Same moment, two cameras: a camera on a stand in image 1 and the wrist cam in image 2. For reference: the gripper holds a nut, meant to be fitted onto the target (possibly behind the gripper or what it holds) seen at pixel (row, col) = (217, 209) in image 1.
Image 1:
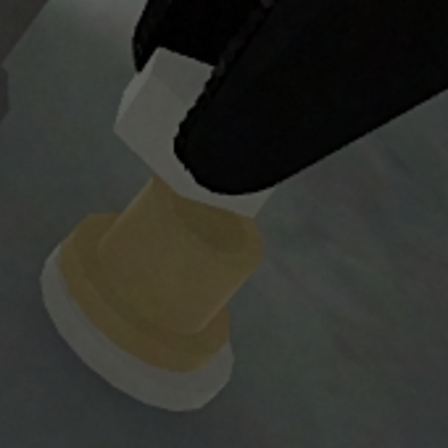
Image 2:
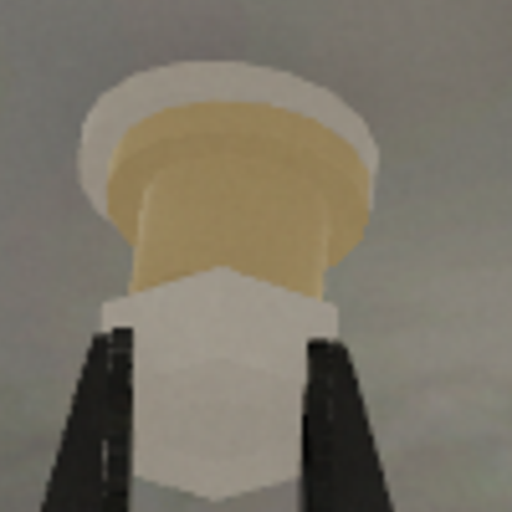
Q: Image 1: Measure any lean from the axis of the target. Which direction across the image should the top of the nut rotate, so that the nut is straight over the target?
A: Right
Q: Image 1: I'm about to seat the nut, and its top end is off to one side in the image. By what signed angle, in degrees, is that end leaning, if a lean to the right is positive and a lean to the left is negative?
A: -4.5°
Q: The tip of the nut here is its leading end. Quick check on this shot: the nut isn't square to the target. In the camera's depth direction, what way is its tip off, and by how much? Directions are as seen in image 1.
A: Toward the camera, 3.0°
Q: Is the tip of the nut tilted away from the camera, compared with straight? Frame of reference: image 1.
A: No
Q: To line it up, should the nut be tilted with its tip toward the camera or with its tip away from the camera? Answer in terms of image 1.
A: Tilt it 3.0° with its tip away from the camera.
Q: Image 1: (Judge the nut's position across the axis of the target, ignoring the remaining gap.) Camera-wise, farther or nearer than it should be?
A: Nearer
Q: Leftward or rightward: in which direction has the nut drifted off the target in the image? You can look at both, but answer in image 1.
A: Leftward
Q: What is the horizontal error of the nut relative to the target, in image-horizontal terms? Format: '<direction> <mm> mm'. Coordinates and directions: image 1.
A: left 4.0 mm
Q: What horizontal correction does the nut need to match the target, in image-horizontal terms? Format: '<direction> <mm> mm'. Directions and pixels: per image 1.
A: right 4.0 mm
